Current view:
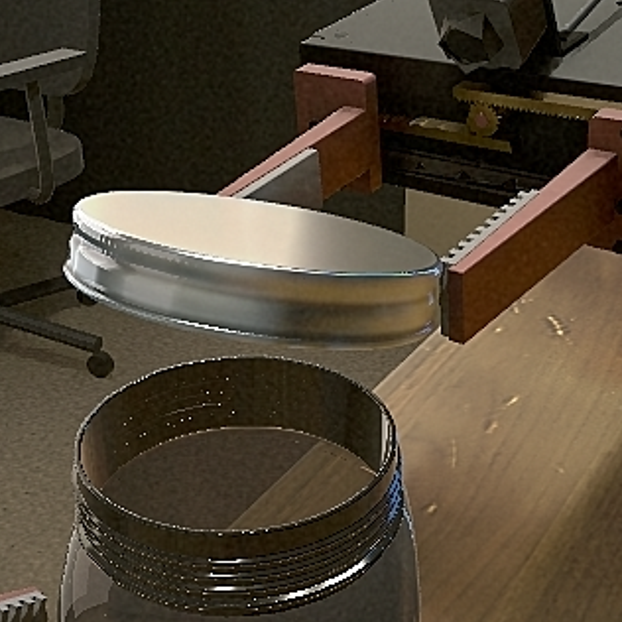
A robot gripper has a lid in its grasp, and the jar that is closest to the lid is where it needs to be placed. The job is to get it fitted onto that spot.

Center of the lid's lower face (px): (247, 294)
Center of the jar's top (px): (234, 433)
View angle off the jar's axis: 57°
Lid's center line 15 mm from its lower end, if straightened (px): (244, 232)
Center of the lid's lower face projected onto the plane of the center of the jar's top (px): (254, 418)
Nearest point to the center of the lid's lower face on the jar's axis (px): (226, 306)

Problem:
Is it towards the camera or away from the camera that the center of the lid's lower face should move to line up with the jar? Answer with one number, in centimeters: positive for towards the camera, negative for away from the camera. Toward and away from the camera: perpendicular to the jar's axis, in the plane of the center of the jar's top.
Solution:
0.58

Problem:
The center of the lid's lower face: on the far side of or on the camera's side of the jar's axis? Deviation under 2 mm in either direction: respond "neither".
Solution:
Far side

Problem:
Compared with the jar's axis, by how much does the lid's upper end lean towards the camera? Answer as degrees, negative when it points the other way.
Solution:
-12

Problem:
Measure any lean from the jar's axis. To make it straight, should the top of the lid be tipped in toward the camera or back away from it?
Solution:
It should be tipped 12 degrees in toward the camera.

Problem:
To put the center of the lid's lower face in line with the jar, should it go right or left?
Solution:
Left

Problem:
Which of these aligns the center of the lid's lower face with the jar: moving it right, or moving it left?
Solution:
Left

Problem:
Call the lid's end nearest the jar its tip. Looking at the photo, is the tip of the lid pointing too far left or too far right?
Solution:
It's pointing too far left.

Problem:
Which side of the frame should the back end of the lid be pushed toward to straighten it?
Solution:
Left
